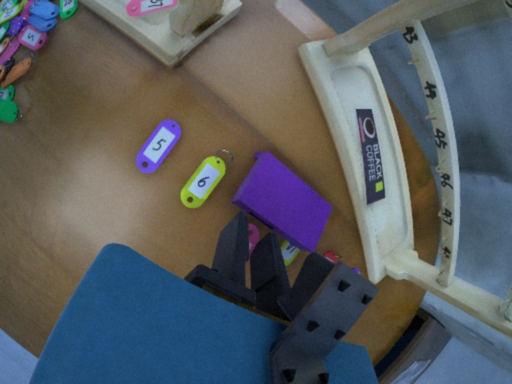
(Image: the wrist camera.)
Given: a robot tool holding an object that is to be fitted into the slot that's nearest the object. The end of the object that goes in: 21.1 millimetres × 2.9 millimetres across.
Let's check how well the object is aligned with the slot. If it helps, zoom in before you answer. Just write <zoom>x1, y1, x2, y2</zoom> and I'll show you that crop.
<zoom>210, 160, 310, 260</zoom>
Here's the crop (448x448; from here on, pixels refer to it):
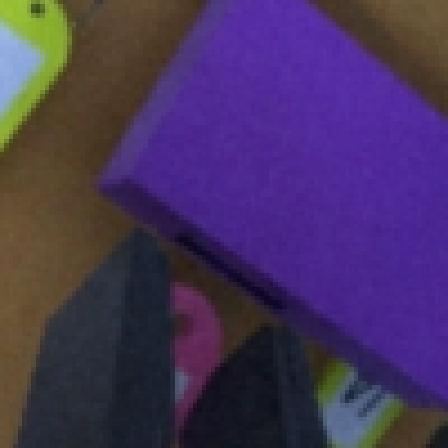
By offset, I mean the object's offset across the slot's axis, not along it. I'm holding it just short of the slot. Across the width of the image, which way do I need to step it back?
To the right.
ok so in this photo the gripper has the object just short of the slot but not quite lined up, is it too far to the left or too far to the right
too far to the left
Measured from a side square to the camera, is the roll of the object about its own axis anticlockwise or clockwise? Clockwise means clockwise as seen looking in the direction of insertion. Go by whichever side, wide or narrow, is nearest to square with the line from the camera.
Clockwise
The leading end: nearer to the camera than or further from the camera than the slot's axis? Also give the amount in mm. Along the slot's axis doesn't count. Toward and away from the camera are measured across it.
Can't tell exactly from this view: probably between 12.0 mm nearer and 0.0 mm. I'd look again from closer, or from another side.
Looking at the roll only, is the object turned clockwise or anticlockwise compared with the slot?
Clockwise
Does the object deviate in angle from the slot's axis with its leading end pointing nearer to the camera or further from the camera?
Nearer
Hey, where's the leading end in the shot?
(194, 291)
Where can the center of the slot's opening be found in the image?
(231, 274)
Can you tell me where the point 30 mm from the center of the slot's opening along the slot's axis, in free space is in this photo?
(144, 432)
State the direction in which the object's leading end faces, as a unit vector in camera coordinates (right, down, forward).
[0.48, -0.82, 0.31]
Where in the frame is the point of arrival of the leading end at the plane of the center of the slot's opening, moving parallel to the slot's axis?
(212, 257)
